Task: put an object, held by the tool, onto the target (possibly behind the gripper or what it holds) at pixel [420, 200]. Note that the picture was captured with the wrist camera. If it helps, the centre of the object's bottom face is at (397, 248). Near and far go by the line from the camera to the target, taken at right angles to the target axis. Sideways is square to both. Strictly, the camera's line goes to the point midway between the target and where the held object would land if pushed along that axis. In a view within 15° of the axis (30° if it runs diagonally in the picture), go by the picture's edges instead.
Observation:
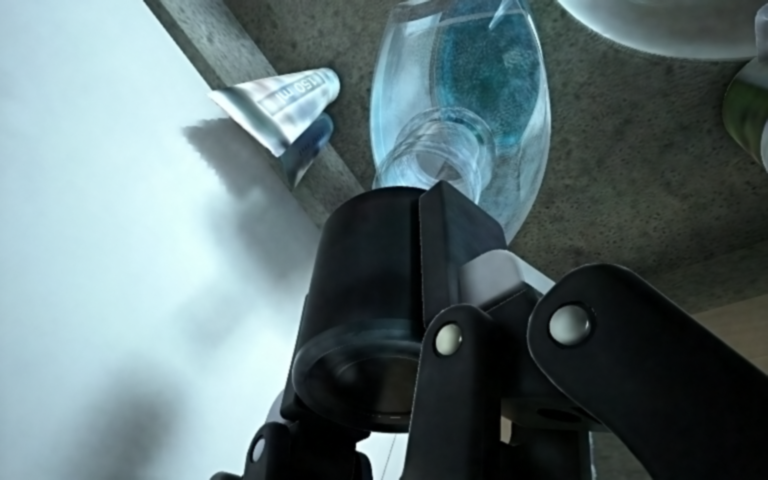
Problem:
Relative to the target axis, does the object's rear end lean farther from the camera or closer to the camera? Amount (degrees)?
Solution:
farther, 7°
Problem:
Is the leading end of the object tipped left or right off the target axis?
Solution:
left
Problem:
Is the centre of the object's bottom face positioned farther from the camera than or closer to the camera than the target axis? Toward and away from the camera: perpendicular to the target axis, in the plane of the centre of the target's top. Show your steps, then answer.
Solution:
Leading end at (397, 248), target at (420, 200)
Gap along the axis ≈ 30.0 mm
Pushed straight on, it lands at (421, 203)
Its miss has a component of 2.1 px farther from the camera
Scale that way ≈ 2.71 px/mm
Offset = 2.1 / 2.71 = 0.8 mm
Final answer: farther
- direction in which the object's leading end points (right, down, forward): [0.06, -0.67, 0.74]
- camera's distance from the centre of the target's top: 14.4 cm
